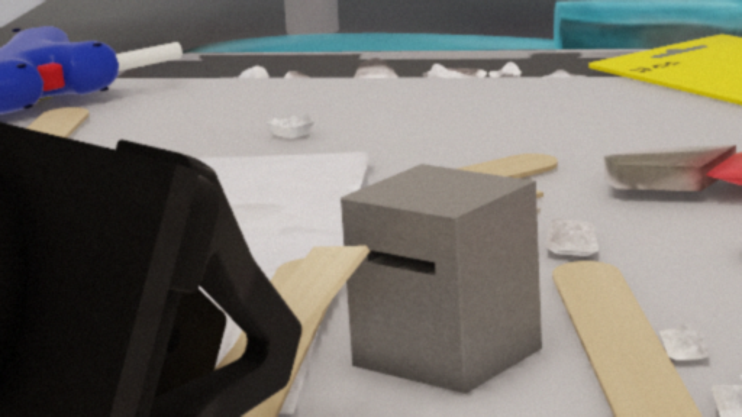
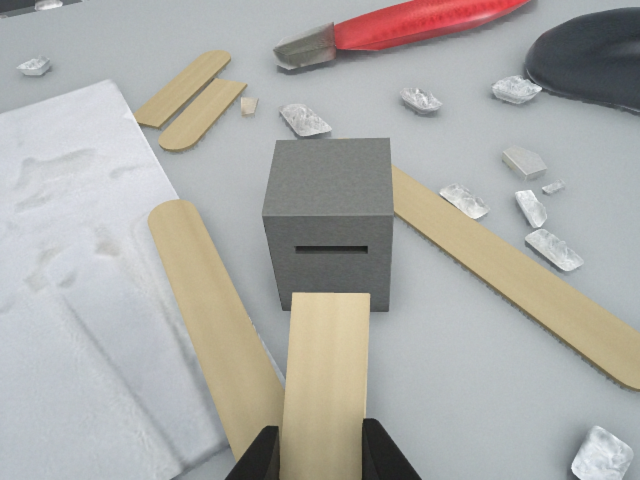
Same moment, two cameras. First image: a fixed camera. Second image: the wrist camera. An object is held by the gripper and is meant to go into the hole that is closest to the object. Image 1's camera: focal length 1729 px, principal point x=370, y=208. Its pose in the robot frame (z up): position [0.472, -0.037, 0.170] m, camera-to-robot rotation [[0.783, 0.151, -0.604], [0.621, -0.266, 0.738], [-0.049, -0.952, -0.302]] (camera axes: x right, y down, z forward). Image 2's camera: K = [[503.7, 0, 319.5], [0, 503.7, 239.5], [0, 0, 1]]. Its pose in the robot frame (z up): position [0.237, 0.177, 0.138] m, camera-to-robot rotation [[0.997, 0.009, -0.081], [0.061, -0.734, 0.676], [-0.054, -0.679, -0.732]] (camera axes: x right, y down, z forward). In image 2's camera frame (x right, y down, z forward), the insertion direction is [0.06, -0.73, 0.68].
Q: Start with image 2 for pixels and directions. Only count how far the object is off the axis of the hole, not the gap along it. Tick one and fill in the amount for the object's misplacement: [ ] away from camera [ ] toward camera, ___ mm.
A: Toward camera, 10.8 mm
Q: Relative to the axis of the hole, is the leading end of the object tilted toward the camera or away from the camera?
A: Toward
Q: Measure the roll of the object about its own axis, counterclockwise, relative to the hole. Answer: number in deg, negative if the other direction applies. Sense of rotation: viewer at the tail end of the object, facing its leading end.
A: 14
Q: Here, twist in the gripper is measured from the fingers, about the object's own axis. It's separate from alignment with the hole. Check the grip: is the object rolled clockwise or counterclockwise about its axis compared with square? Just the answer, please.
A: Counterclockwise
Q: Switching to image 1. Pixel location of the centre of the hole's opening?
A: x=400, y=262
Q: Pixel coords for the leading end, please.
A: x=341, y=248
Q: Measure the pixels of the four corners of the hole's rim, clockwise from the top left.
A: x=366, y=249, x=435, y=262, x=435, y=275, x=367, y=262
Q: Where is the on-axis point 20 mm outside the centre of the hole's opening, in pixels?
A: x=348, y=287
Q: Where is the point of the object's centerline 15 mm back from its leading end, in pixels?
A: x=304, y=295
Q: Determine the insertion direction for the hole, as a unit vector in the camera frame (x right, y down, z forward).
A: [0.62, -0.27, 0.74]
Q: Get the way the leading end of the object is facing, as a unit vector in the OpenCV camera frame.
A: [0.55, -0.68, 0.48]
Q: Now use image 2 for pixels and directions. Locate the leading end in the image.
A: x=330, y=293
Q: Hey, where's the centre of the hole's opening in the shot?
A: x=331, y=249
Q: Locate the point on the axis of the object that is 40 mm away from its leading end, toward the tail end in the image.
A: x=320, y=475
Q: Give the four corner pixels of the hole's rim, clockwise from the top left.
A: x=294, y=246, x=367, y=245, x=367, y=253, x=295, y=253
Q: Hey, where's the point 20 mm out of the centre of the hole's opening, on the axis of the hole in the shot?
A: x=327, y=307
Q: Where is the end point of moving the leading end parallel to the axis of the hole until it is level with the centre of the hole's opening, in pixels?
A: x=334, y=223
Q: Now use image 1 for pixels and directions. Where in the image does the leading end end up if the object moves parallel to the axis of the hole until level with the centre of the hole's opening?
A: x=403, y=221
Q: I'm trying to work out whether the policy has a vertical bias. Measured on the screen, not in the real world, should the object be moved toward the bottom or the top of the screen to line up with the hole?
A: Bottom
